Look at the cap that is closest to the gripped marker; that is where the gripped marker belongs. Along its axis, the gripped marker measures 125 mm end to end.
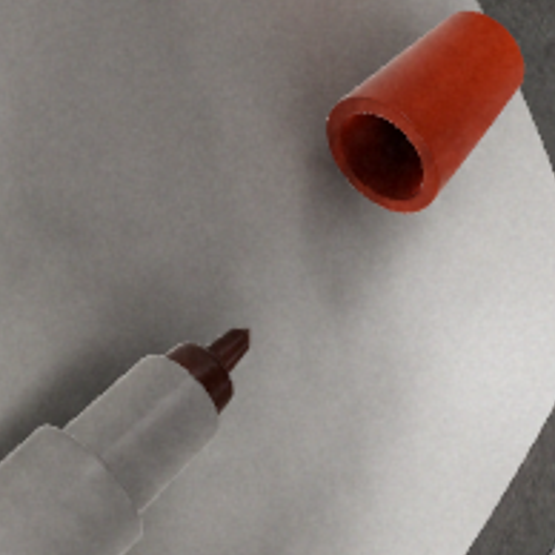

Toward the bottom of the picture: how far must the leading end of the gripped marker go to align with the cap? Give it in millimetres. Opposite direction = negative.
-3.2
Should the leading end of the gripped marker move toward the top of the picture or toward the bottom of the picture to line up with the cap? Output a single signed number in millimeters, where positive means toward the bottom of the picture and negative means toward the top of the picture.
-3.2
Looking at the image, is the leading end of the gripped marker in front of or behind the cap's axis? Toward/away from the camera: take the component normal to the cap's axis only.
Behind
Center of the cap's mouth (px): [379, 157]
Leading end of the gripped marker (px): [250, 328]
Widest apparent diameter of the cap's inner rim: 101 px
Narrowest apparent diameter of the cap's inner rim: 63 px
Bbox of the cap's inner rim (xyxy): [338, 115, 421, 200]
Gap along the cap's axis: 31.4 mm
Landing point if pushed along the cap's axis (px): [387, 188]
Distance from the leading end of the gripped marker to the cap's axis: 4.5 mm
